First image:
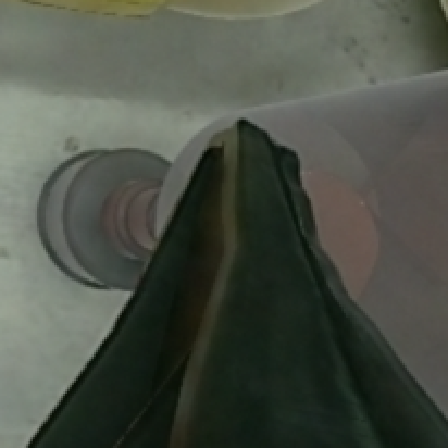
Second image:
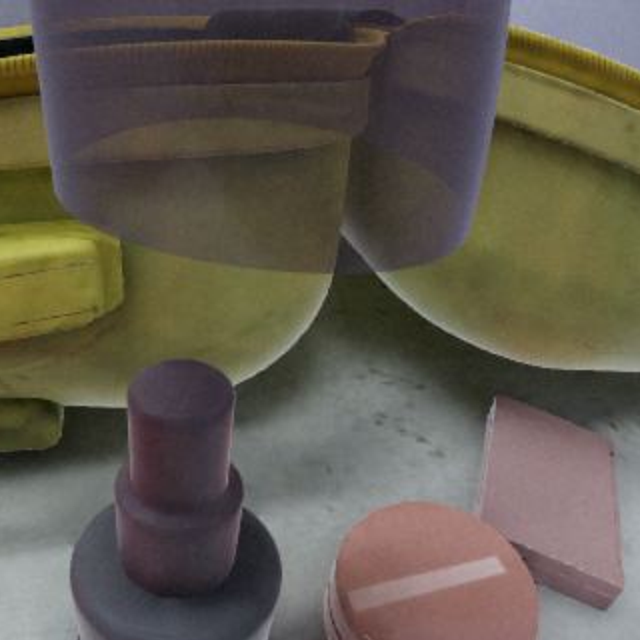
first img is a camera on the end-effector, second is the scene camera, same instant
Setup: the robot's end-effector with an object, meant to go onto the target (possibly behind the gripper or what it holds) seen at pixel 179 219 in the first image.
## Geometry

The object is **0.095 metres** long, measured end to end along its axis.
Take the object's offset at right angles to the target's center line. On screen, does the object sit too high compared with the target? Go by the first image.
No
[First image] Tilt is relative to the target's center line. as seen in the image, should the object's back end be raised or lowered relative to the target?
it should be raised.
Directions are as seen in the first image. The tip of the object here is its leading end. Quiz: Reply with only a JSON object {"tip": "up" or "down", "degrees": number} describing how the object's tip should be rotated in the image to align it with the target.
{"tip": "down", "degrees": 4}
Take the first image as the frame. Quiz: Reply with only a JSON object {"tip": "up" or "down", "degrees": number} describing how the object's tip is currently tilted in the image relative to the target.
{"tip": "up", "degrees": 4}
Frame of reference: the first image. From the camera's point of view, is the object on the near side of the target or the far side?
The far side.
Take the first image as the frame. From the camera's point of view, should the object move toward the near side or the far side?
Toward the near side.
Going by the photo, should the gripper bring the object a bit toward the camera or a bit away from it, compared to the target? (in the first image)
A bit toward the camera, 10.1 mm.
